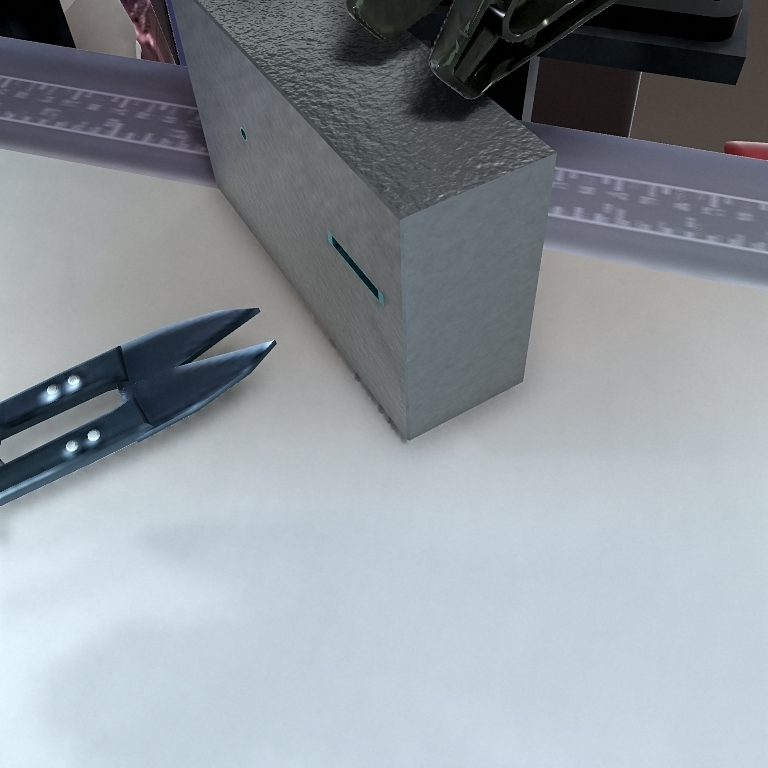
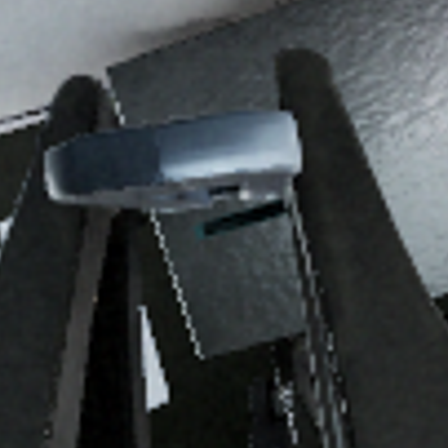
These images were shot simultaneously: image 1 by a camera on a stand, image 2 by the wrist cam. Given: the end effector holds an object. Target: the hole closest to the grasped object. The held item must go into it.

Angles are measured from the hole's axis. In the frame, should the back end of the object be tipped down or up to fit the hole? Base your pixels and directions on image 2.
down
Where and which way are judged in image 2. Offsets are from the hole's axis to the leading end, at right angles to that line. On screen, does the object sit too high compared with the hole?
Yes
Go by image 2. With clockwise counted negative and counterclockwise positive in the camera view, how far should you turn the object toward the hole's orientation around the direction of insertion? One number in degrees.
+8.6°
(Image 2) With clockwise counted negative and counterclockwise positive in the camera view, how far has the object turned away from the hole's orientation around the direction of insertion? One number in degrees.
-8.6°
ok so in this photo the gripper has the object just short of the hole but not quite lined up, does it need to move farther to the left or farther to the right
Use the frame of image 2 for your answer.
farther to the right
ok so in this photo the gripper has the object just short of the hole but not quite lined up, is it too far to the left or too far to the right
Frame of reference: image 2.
too far to the left
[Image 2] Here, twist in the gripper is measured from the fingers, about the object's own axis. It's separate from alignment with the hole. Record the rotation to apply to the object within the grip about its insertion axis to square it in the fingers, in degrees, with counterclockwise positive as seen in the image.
-2.7°
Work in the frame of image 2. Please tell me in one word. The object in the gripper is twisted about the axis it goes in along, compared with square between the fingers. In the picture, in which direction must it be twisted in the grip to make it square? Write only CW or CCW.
CW
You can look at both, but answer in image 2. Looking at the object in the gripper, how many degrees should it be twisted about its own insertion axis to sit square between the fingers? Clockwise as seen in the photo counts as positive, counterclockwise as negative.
2.7°
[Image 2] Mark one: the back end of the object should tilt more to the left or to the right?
left
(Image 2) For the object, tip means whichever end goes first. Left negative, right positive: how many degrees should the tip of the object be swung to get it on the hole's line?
2.5°
